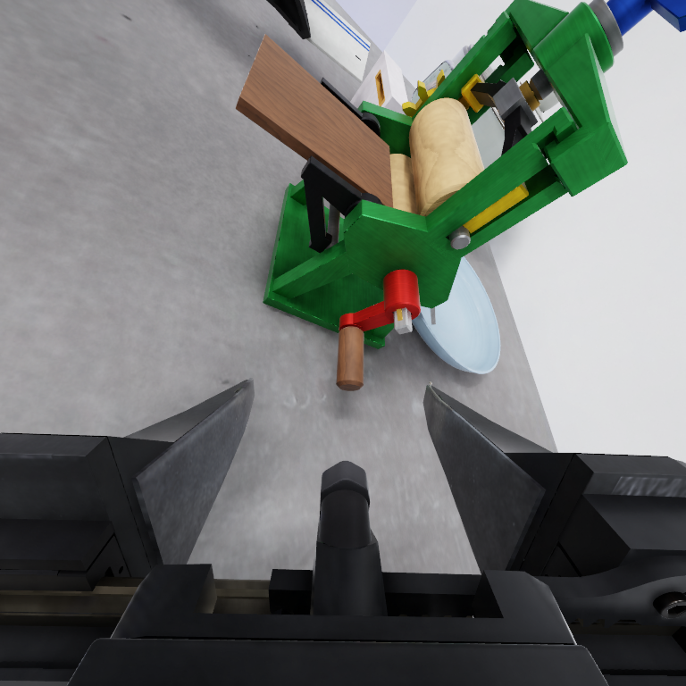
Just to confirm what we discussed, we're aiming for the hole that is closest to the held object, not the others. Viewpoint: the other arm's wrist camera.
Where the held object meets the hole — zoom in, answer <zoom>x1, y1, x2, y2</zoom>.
<zoom>270, 0, 420, 150</zoom>
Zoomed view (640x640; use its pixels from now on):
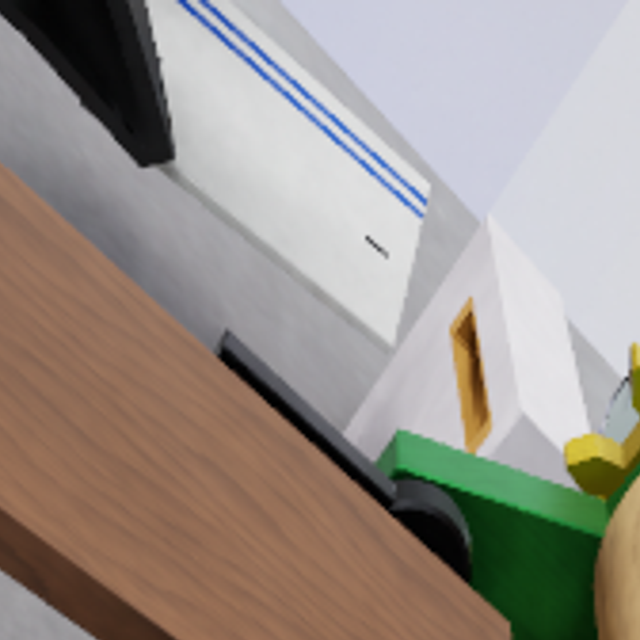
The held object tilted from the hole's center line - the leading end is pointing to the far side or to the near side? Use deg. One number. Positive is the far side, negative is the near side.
-4
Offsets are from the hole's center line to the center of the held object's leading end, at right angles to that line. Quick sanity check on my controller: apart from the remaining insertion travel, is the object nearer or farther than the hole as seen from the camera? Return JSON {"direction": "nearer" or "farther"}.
{"direction": "farther"}
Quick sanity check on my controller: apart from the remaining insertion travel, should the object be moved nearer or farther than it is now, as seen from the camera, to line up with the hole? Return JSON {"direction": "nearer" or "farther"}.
{"direction": "nearer"}
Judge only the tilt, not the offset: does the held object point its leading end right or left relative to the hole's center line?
right
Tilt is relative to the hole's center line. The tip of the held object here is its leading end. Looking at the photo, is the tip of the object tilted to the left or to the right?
To the right.
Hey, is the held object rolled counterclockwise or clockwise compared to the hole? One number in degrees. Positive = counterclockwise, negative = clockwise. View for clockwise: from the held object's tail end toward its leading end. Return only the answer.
-21
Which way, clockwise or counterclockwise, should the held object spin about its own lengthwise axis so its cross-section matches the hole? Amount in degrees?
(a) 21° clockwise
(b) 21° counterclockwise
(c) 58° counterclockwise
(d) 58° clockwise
b
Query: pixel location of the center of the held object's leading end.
(409, 270)
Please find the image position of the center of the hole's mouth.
(470, 375)
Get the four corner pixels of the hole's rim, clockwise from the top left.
(471, 307), (488, 418), (468, 446), (452, 335)
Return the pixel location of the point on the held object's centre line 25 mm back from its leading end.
(338, 209)
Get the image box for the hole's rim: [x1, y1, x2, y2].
[452, 307, 488, 446]
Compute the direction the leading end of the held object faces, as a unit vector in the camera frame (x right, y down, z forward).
[0.85, 0.24, 0.47]
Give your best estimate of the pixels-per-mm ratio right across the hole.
4.3
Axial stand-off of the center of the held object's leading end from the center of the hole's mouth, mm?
22.8 mm
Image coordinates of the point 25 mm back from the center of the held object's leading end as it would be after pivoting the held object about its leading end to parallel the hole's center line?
(343, 201)
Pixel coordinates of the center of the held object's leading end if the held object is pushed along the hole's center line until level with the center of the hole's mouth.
(466, 329)
